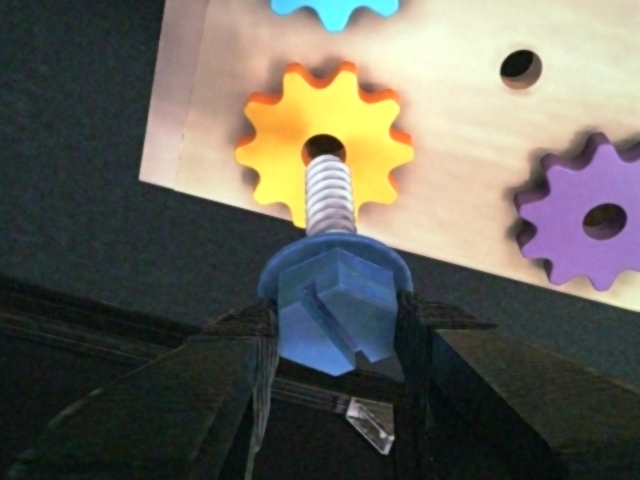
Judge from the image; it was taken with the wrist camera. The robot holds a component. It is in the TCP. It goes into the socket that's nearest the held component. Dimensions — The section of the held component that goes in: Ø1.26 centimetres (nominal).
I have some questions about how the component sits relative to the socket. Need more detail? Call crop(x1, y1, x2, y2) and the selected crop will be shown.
crop(220, 70, 490, 340)
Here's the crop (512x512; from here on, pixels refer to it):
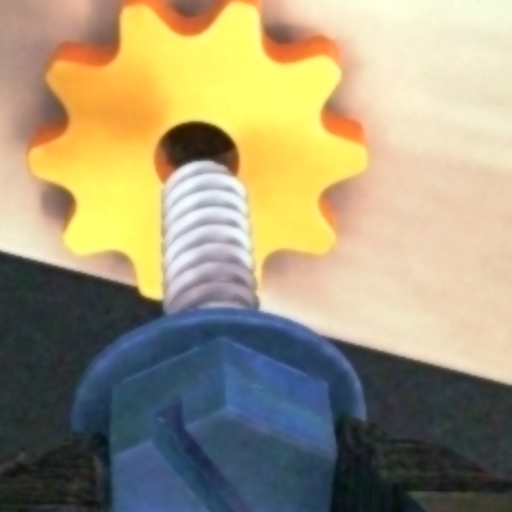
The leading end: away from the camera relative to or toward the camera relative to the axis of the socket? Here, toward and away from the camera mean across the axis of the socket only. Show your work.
Leading end at x=199, y=191, socket at x=196, y=161
Gap along the axis ≈ 19.4 mm
Pushed straight in, it lands at x=204, y=136
Its miss has a component of 25.4 px toward the camera
Scale that way ≈ 5.86 px/mm
Offset = 25.4 / 5.86 = 4.3 mm
=> Toward
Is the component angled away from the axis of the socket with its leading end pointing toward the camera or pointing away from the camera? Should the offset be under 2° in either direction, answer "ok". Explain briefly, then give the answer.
Leading end at x=199, y=191
50 mm back along its center line: x=213, y=441
If it were straight, that would be at x=181, y=390
The difference has a component of 50.5 px away from the camera
At about 7.23 px/mm, that's 50.5 / 7.23 = 7.0 mm
Its tail end leans asin(7.0 / 50) = 8° that way, so its leading end points toward the camera
=> Toward
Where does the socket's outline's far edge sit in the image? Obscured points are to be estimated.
x=192, y=199
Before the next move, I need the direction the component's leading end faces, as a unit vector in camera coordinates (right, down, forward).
[-0.03, -0.65, 0.76]
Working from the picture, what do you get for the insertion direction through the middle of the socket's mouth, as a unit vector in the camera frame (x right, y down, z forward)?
[0.05, -0.53, 0.85]
